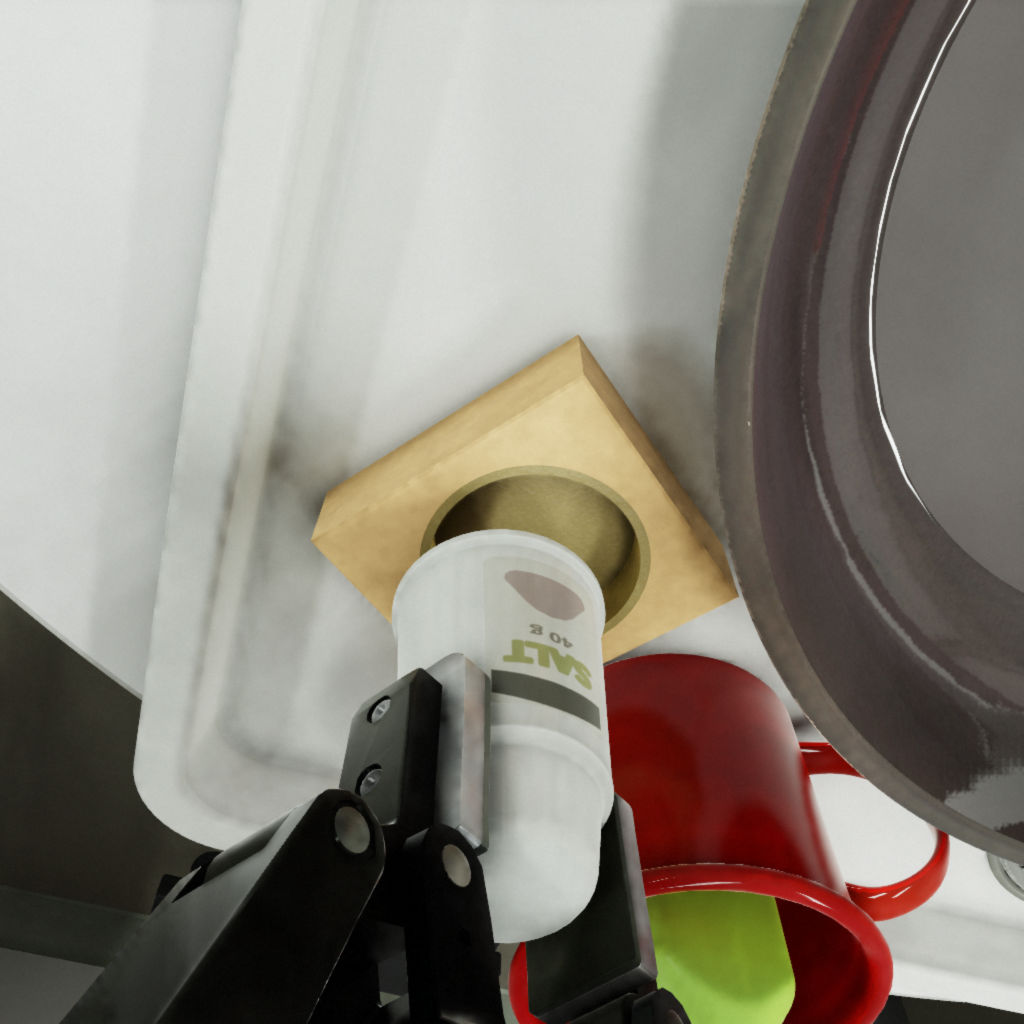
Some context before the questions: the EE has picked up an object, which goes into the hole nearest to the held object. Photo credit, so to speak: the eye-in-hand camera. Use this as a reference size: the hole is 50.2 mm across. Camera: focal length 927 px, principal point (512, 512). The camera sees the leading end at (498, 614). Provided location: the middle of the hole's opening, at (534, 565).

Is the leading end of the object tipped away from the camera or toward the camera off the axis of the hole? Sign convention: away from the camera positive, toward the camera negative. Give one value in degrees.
0
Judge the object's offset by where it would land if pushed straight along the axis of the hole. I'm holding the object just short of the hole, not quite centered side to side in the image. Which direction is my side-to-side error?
Leftward.
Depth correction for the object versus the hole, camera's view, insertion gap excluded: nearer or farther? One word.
farther
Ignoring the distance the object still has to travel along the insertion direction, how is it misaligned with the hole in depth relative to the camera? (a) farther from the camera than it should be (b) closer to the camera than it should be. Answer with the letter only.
b
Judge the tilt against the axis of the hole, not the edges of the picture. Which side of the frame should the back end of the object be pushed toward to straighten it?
Left
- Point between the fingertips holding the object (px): (510, 746)
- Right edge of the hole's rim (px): (640, 566)
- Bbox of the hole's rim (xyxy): [430, 474, 640, 645]
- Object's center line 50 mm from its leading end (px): (505, 800)
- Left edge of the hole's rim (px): (429, 564)
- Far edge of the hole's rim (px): (533, 645)
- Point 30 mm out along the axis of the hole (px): (536, 648)
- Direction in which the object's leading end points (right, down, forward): [-0.03, -0.55, 0.84]
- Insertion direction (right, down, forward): [0.01, -0.54, 0.84]
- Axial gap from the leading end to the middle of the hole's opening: 21 mm
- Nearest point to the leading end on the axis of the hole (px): (535, 622)
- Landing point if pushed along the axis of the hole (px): (500, 557)
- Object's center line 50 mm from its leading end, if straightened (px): (492, 798)
